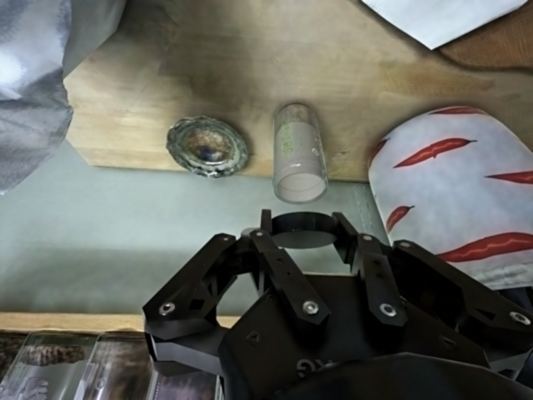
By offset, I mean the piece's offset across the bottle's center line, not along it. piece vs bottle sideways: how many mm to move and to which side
1.9 mm, right
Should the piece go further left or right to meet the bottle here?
right
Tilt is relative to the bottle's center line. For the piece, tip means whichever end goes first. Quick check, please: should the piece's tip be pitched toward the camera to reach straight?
No
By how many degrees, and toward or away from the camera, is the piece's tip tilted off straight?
8.3 degrees, toward the camera.
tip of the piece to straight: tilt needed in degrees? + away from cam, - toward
+8.3°
